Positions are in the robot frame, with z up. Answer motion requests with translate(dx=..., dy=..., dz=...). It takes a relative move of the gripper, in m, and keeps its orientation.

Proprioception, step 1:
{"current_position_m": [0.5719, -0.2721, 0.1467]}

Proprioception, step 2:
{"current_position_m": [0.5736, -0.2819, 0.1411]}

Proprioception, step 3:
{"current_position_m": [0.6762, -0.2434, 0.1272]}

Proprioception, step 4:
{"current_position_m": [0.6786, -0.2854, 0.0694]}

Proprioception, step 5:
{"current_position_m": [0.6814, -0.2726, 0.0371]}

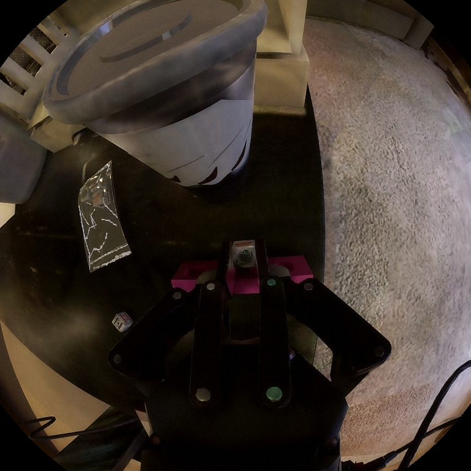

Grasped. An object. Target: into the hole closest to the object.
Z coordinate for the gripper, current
0.0371
